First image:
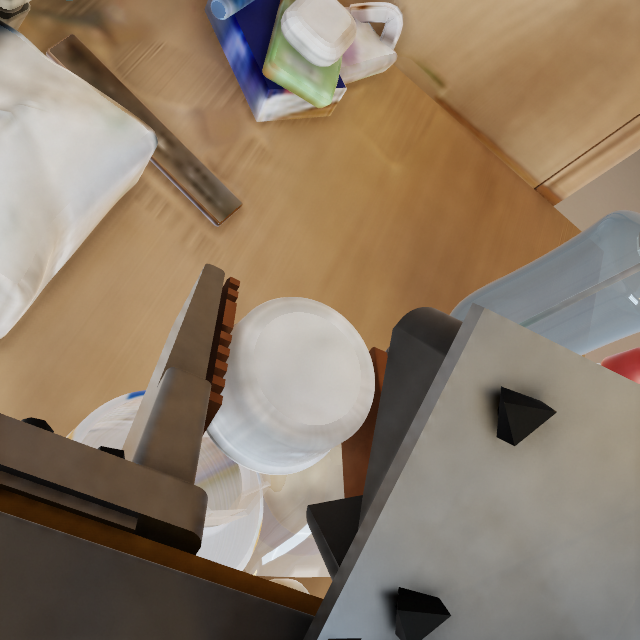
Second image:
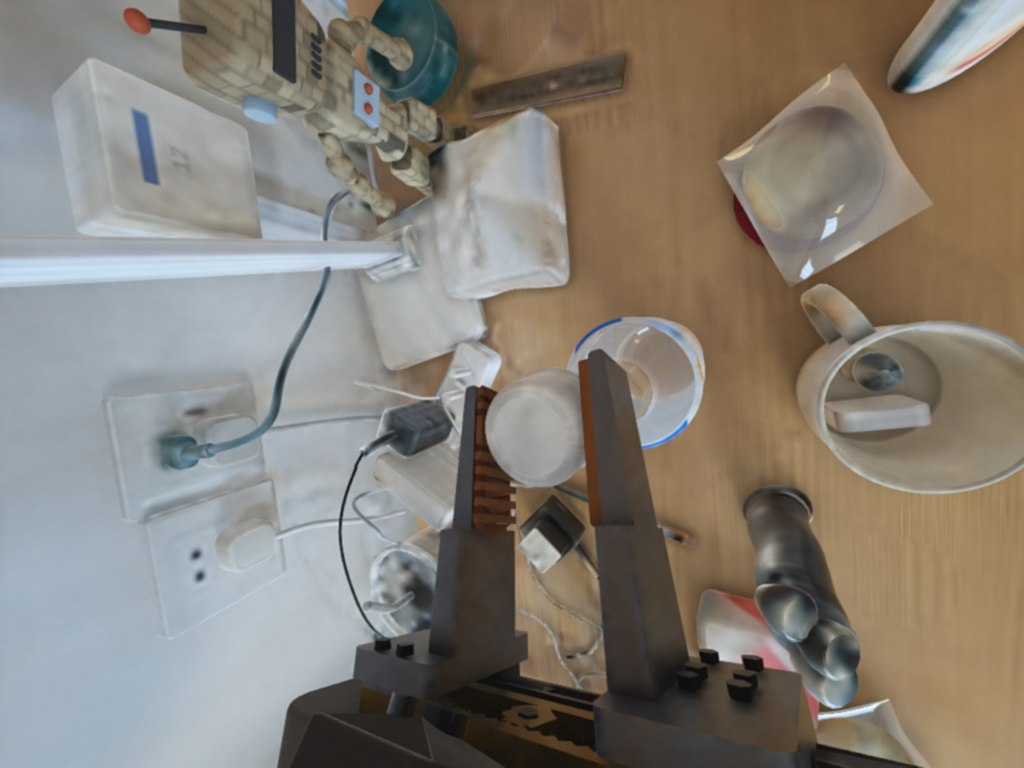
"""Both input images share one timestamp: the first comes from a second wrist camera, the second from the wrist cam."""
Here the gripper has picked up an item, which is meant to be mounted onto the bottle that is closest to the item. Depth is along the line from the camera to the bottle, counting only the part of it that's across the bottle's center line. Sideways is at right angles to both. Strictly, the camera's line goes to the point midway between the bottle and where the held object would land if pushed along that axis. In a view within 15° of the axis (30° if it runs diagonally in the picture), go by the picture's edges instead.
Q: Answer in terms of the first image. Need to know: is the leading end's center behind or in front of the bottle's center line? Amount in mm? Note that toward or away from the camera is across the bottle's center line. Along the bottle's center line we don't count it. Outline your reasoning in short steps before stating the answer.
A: The first image: leading end at (270, 396), bottle at (225, 465)
The second image: leading end at (555, 419), bottle at (612, 398)
Let g be the gap along the axis, d the offset away from the first image's camera, and s the offset downward in the first image
s ≈ -7.9 mm
In the first image it looks 13.3 mm out along the axis: 0.48 g + 0.88 d + 0.04 s = 13.3
In the second image it looks 15.9 mm out along the axis: 0.25 g - 0.89 d - 0.38 s = 15.9
Solving: g = 36.3 mm, d = -4.3 mm
=> 4.3 mm in front
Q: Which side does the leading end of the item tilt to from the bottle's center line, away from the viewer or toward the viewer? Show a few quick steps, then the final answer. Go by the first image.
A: If it were straight, the item would be seen about 34° from end-on
It's seen about 29° from end-on
Its tail end leans 34 - 29 = 5° toward the viewer, so its leading end points away from the viewer
=> away
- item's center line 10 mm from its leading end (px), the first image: (292, 379)
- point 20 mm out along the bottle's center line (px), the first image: (266, 444)
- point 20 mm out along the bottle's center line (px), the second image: (600, 408)
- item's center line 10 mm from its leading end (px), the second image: (540, 429)
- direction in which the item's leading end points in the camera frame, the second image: [0.49, -0.18, 0.85]
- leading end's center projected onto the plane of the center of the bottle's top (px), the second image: (588, 398)
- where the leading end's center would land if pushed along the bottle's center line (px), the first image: (194, 443)
